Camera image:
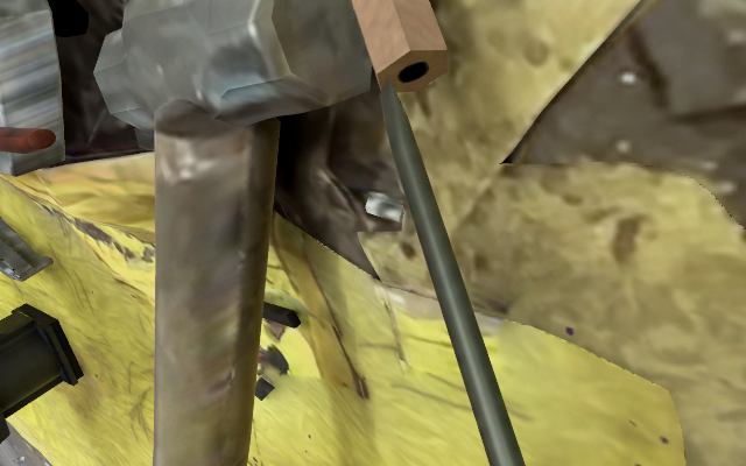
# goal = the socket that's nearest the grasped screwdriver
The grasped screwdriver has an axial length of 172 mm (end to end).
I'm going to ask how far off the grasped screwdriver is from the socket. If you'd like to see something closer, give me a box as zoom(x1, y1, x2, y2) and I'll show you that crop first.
zoom(240, 0, 500, 260)
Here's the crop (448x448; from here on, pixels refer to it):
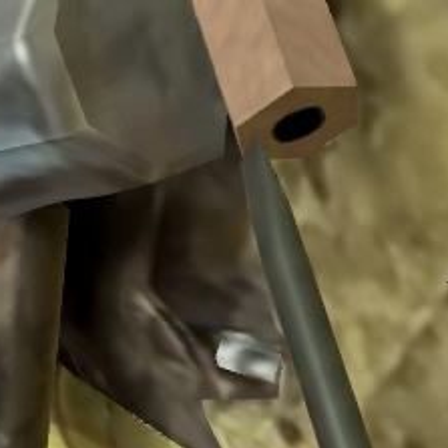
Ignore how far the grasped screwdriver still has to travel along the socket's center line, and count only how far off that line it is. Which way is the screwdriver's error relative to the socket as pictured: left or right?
Left
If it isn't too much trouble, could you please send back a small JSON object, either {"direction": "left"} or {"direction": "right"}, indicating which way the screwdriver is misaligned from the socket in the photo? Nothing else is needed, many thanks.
{"direction": "left"}
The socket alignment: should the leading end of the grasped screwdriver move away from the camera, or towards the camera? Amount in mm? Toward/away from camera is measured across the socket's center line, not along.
Away, 9.5 mm
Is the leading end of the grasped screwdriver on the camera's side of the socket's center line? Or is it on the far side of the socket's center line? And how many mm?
Camera's side, 9.5 mm
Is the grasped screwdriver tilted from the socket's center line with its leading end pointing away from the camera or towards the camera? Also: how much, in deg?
Away, 8°
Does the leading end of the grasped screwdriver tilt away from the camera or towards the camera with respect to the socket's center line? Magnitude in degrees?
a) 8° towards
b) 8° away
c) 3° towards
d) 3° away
b
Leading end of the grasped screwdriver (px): (249, 151)
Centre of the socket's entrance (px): (298, 125)
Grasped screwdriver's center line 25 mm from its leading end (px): (315, 353)
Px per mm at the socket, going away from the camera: 4.3
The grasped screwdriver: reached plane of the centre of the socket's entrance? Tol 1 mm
No
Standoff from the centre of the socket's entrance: 6.1 mm
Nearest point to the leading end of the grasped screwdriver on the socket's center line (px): (314, 170)
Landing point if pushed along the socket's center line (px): (233, 103)
